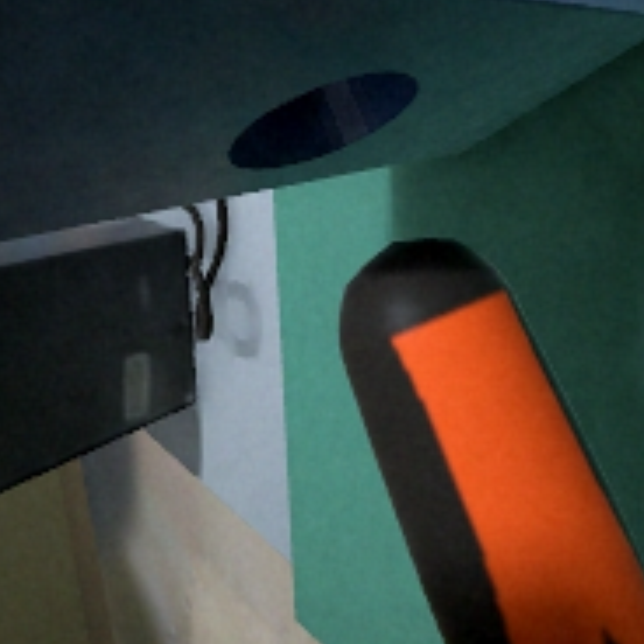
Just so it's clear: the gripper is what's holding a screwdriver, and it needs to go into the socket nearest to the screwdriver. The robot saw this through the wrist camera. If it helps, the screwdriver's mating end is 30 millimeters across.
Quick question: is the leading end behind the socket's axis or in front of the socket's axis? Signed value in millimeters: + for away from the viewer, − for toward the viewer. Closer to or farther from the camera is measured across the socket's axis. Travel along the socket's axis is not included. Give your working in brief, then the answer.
Leading end at (391, 242), socket at (325, 125)
Gap along the axis ≈ 23.5 mm
Pushed straight in, it lands at (340, 120)
Its miss has a component of 0.6 px away from the viewer
Scale that way ≈ 1.76 px/mm
Offset = 0.6 / 1.76 = 0.3 mm
Answer: 0.3
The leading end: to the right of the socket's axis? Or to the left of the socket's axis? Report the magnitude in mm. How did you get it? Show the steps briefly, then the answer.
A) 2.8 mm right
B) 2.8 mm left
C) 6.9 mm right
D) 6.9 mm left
Leading end at (391, 242), socket at (325, 125)
Gap along the axis ≈ 23.5 mm
Pushed straight in, it lands at (340, 120)
Its miss has a component of 15.6 px to the right
Scale that way ≈ 5.57 px/mm
Offset = 15.6 / 5.57 = 2.8 mm
Answer: A
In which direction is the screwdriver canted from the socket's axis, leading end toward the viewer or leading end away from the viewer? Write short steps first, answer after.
If it were straight, the screwdriver would be seen about 85° from end-on
It's seen about 82° from end-on
Its back end leans 85 - 82 = 3° toward the viewer, so its leading end points away from the viewer
Answer: Away
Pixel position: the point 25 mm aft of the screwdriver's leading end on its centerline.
(455, 390)
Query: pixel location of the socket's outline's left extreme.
(232, 164)
